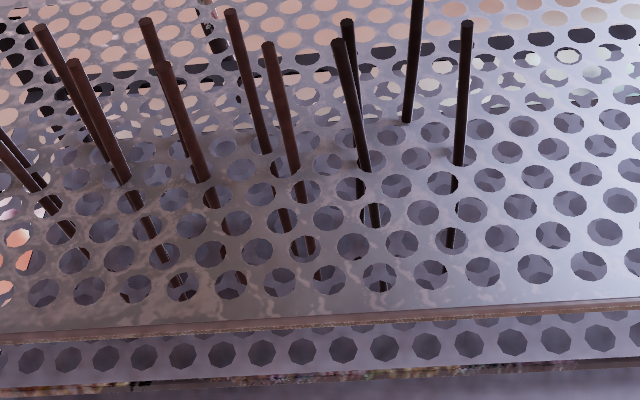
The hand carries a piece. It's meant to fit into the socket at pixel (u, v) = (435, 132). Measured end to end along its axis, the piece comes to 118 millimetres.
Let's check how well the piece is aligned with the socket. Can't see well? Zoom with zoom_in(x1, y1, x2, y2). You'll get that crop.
zoom_in(330, 10, 500, 180)
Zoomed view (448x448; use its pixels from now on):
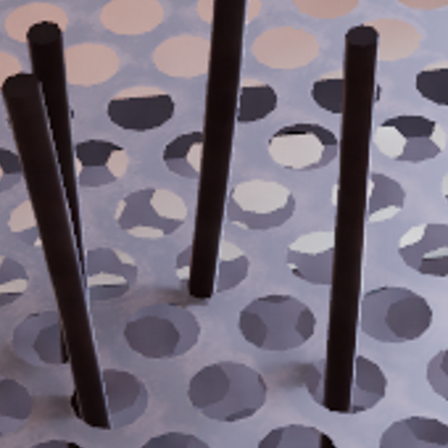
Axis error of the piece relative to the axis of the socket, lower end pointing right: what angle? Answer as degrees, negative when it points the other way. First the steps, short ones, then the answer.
Lower end at [201, 289]
30 mm back along its center line: [211, 72]
If it were straight, that would be at [201, 61]
The difference has a component of 10.7 px right
At about 10.96 px/mm, that's 10.7 / 10.96 = 1.0 mm
Its top leans asin(1.0 / 30) = 2° that way, so its lower end points left
Final answer: -2
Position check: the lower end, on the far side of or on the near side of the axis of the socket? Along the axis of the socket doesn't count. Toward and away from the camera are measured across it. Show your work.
Lower end at [201, 289], socket at [276, 322]
Gap along the axis ≈ 0.8 mm
Pushed straight in, it lands at [201, 294]
Its miss has a component of 27.8 px to the far side
Scale that way ≈ 6.9 px/mm
Offset = 27.8 / 6.9 = 4.0 mm
Final answer: far side
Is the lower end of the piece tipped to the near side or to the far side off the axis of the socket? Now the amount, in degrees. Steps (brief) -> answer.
If it were straight, the piece would be seen about 44° from end-on
It's seen about 41° from end-on
Its top leans 44 - 41 = 3° to the near side, so its lower end points to the far side
Final answer: far side, 3°
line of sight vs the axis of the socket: 43°
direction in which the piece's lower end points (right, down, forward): [0.08, 0.56, 0.82]
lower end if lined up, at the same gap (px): [277, 317]
